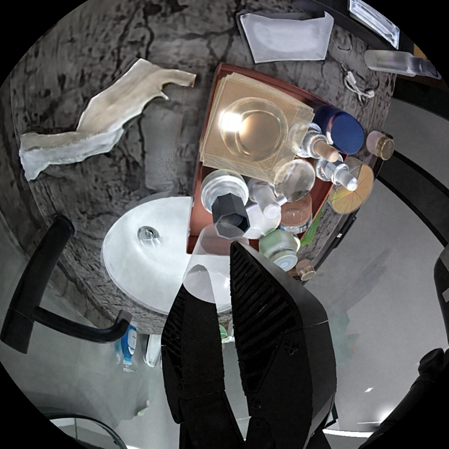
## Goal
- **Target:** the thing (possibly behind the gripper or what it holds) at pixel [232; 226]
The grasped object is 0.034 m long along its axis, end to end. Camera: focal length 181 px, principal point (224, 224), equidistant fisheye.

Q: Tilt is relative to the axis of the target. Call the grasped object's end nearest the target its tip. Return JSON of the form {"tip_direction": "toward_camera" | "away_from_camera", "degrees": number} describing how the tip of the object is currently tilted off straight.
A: {"tip_direction": "away_from_camera", "degrees": 6}
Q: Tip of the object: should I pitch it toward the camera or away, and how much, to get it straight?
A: Toward, 6°
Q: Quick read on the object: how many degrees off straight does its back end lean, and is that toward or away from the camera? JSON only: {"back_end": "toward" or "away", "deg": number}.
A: {"back_end": "toward", "deg": 6}
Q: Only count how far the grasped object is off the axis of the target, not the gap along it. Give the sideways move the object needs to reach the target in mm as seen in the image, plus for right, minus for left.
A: +7.9 mm
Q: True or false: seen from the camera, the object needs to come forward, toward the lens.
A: False
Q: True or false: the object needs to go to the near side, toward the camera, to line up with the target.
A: False
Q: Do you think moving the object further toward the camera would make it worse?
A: Yes
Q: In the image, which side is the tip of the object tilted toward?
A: Right
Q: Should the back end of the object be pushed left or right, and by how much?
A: Right, 16°
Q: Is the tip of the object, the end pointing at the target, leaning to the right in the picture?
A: Yes
